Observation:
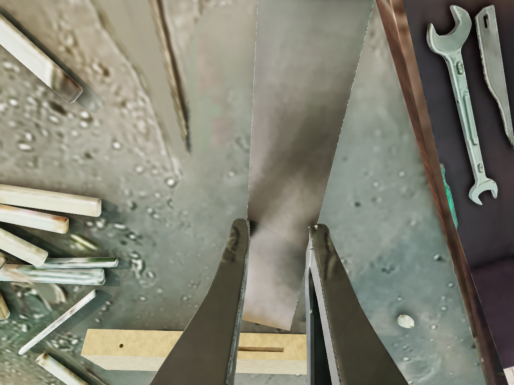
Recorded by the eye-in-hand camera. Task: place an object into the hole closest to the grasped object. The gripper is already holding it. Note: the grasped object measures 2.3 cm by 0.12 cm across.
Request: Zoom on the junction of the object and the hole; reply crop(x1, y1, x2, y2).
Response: crop(180, 205, 360, 385)
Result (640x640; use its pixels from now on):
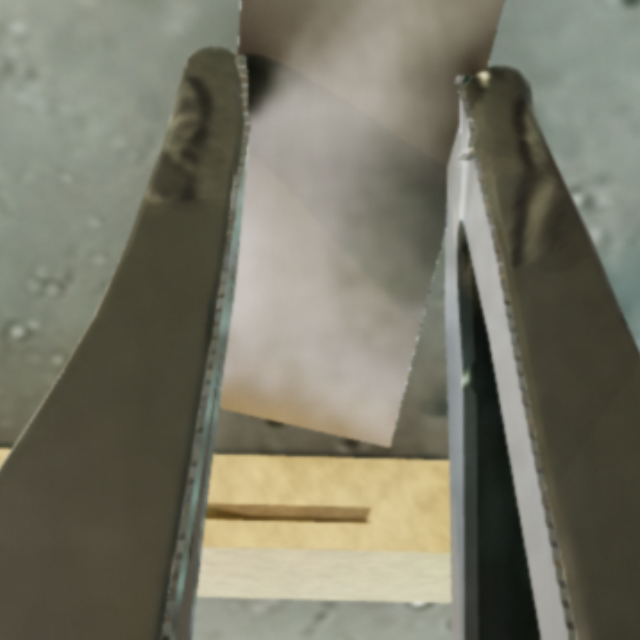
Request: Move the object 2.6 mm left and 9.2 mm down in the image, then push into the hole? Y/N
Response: No. Tilt the object's back end 10 degrees down in the image, pivoting on its leading end. Roll it 12 degrees counterclockwise, as seen from its back end. Then make that move, and guide it straight in.
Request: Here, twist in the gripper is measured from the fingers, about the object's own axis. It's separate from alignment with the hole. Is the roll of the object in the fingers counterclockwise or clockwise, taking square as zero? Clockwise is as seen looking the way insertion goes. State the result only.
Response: clockwise
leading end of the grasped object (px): (305, 424)
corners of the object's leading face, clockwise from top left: (222, 400), (391, 439), (389, 448), (220, 408)
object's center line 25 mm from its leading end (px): (319, 329)
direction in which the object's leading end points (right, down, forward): [-0.05, 0.71, 0.70]
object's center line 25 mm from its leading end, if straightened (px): (315, 364)
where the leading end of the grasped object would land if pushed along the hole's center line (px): (302, 442)
